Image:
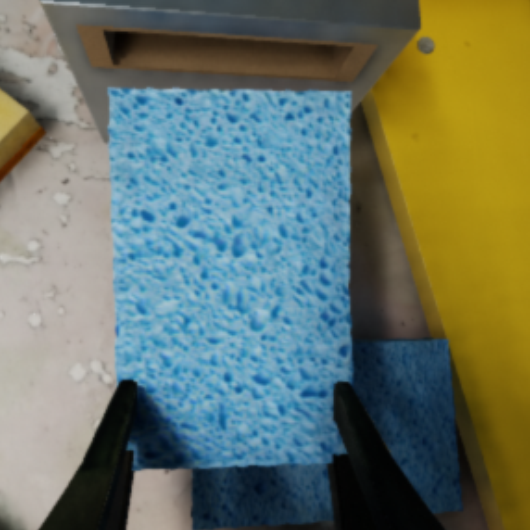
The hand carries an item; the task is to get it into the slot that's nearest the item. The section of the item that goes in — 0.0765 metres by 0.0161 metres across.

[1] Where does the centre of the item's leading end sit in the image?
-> (229, 97)

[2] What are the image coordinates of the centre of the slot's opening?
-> (229, 56)

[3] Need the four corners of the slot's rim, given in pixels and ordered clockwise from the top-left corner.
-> (102, 29), (354, 46), (334, 78), (112, 65)

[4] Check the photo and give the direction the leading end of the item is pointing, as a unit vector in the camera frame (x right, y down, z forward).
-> [-0.02, -1.00, -0.02]

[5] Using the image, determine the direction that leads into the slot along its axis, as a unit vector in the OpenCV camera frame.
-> [-0.01, -0.99, 0.13]

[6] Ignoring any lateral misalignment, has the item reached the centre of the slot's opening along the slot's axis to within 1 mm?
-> no

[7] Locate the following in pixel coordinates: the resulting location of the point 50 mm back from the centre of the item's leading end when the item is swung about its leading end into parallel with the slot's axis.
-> (230, 246)

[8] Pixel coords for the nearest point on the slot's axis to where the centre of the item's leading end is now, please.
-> (229, 90)

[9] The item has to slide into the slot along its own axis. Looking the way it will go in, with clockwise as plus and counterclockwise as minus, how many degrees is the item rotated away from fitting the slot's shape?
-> -4°

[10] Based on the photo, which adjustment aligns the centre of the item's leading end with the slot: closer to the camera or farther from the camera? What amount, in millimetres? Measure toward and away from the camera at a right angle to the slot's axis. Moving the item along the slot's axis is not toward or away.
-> closer, 3.9 mm

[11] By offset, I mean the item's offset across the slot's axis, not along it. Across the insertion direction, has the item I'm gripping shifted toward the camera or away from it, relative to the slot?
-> It has shifted away from the camera.

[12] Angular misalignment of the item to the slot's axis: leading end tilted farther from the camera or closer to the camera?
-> closer

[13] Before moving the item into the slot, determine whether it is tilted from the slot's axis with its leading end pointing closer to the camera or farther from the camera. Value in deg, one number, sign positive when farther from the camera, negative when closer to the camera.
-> -9

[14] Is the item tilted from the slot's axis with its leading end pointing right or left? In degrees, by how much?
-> 0°
